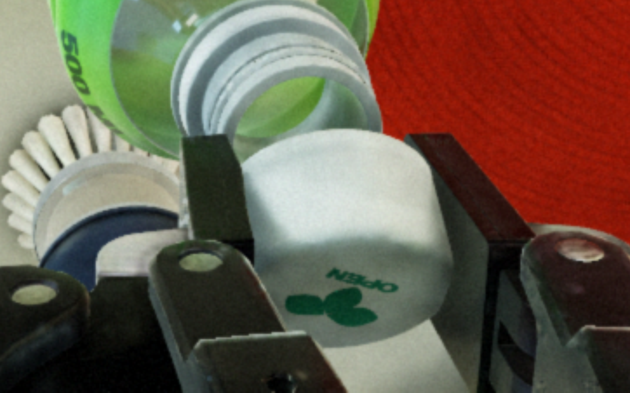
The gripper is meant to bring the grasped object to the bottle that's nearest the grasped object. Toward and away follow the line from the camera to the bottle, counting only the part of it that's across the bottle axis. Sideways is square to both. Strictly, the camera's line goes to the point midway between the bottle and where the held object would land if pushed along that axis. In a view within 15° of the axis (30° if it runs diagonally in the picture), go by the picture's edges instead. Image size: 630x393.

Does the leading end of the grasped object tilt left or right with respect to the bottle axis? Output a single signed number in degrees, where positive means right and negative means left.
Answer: 17
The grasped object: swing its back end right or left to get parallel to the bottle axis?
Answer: right
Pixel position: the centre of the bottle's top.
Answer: (302, 141)
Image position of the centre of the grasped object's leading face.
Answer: (325, 191)
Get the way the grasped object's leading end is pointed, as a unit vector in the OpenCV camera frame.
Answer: [-0.02, -0.72, 0.69]
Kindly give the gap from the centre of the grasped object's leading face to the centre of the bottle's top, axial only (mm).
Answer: 12 mm
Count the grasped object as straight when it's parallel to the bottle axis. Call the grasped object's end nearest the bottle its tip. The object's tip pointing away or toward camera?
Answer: toward
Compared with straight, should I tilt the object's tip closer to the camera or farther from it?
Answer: Farther from the camera.
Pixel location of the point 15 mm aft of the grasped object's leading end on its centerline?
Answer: (342, 282)
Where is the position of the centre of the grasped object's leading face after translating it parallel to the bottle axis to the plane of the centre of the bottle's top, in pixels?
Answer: (302, 153)
